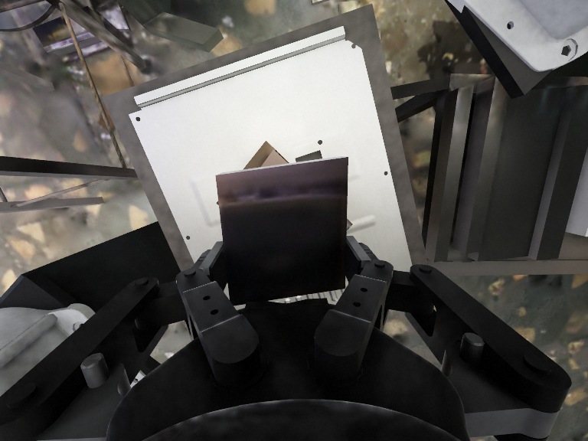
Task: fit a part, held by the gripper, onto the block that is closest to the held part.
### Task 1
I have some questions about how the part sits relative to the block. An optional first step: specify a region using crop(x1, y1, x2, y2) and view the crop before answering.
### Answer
crop(130, 110, 390, 370)
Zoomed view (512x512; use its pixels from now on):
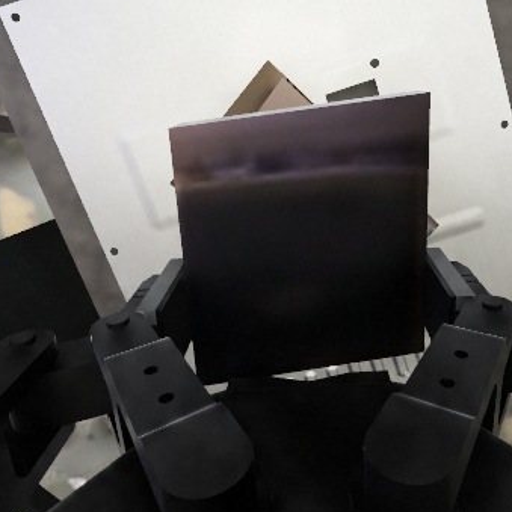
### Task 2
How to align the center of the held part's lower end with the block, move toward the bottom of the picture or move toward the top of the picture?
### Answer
Down
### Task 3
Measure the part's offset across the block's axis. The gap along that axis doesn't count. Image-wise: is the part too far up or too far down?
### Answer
Too far up
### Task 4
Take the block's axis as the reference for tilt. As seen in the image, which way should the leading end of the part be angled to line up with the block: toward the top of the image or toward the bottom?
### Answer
bottom
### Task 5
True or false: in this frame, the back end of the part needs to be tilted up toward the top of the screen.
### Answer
True
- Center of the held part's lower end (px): (304, 234)
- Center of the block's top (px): (305, 217)
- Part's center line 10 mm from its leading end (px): (304, 245)
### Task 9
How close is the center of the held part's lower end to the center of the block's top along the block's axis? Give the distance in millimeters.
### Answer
Can't tell exactly when looking along the axis: roughly 45 to 67 mm. A look from the side would help.
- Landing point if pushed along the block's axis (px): (304, 206)
